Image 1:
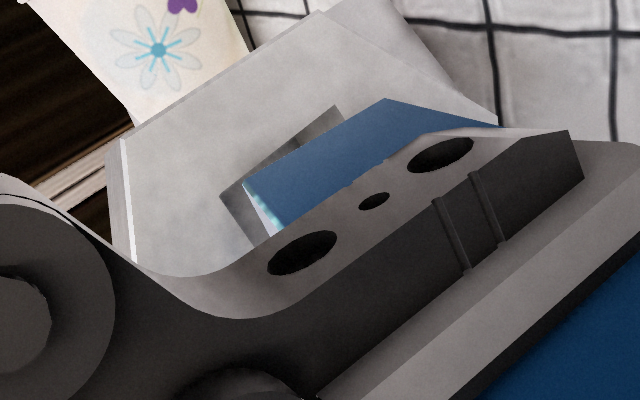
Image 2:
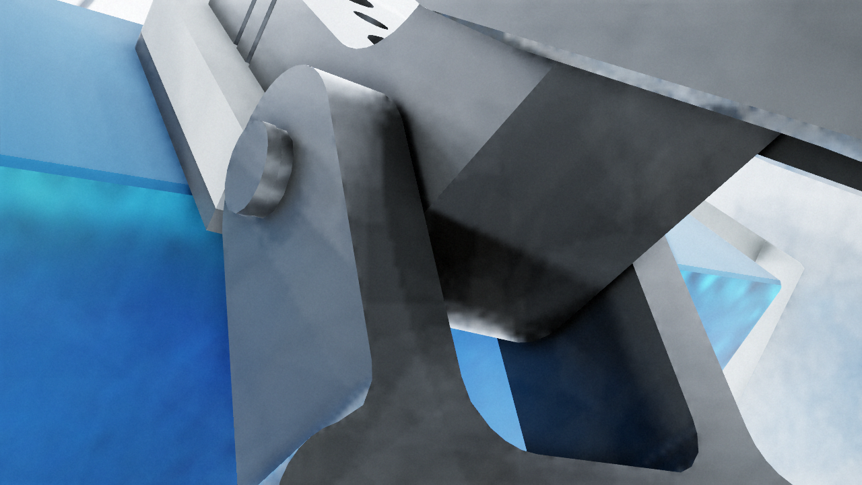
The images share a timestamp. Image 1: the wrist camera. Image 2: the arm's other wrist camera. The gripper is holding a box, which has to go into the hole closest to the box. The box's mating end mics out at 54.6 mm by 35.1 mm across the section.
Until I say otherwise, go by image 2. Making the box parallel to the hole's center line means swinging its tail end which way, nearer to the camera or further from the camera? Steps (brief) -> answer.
If it were straight, the box would be seen about 49° from end-on
It's seen about 33° from end-on
Its tail end leans 49 - 33 = 16° nearer to the camera, so its leading end points further from the camera
Final answer: Further
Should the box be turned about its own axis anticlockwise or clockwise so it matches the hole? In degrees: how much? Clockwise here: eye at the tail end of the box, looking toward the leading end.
Anticlockwise, 5 degrees
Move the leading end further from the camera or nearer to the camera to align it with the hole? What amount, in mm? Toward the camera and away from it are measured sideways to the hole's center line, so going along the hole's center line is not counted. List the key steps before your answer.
Image 2: leading end at (606, 356), hole at (657, 358)
Image 1: leading end at (362, 243), hole at (341, 242)
Let g be the gap along the axis, d the offset away from image 2's camera, and s the offset downward in image 2
s ≈ -0.1 mm
In image 2 it looks 8.1 mm out along the axis: 0.72 g + 0.69 d = 8.1
In image 1 it looks -0.2 mm across the axis (down is positive): -0.96 d - 0.29 s = -0.2
Solving: g = 11.0 mm, d = 0.2 mm
Final answer: Nearer, 0.2 mm
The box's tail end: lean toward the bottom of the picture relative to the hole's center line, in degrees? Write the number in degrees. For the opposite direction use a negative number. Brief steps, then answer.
Leading end at (606, 356)
50 mm back along its center line: (385, 356)
If it were straight, that would be at (324, 353)
The difference has a component of 1.9 px toward the bottom of the picture
At about 7.71 px/mm, that's 1.9 / 7.71 = 0.2 mm
Its tail end leans asin(0.2 / 50) = 0° that way
Final answer: 0
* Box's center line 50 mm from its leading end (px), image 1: (465, 336)
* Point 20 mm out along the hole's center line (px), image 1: (380, 244)
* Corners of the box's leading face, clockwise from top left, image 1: (237, 176), (381, 98), (471, 301), (345, 376)
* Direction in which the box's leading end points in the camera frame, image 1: [-0.26, -0.23, 0.94]
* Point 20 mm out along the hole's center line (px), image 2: (563, 357)
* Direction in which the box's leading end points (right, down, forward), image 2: [0.69, 0.09, 0.72]
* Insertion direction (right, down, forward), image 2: [0.87, 0.07, 0.49]
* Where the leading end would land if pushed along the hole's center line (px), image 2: (656, 357)
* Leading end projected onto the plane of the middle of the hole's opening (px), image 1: (342, 241)
